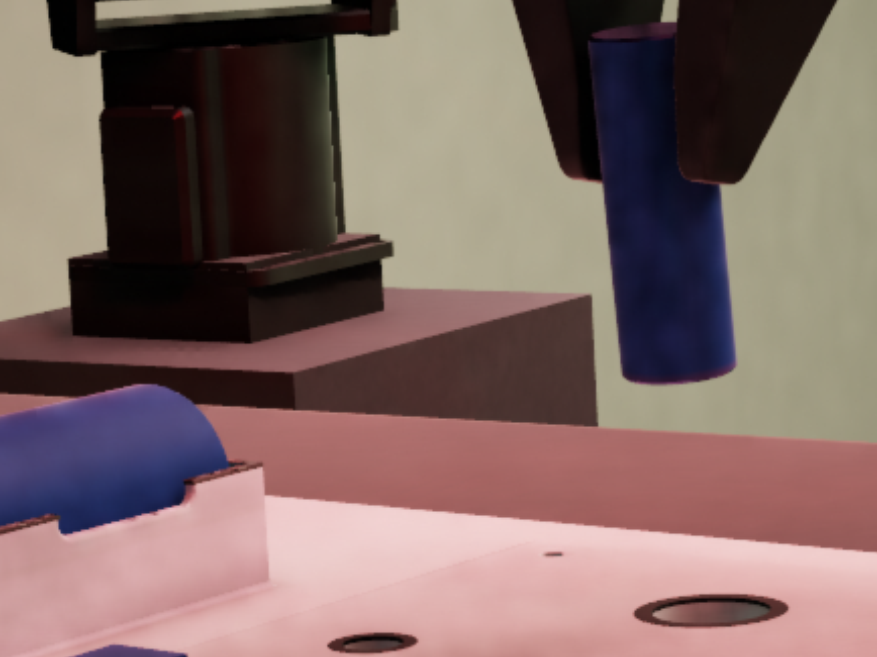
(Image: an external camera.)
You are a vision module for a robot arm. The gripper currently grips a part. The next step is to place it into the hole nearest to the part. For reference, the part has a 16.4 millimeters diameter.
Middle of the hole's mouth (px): [710, 610]
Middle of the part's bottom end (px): [679, 372]
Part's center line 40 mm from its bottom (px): [652, 93]
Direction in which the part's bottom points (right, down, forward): [0.11, 0.98, 0.18]
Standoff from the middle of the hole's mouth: 35 mm
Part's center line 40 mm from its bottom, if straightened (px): [667, 90]
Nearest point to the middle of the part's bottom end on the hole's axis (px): [700, 370]
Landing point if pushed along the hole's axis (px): [690, 613]

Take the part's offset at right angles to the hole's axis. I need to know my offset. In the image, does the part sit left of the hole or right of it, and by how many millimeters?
Left of it, 3 mm

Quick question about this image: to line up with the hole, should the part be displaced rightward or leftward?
It should be displaced rightward.

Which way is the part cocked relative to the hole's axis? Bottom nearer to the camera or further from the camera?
Further

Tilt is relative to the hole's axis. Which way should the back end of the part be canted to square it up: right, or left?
It should be canted right.

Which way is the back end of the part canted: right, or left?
It's canted left.
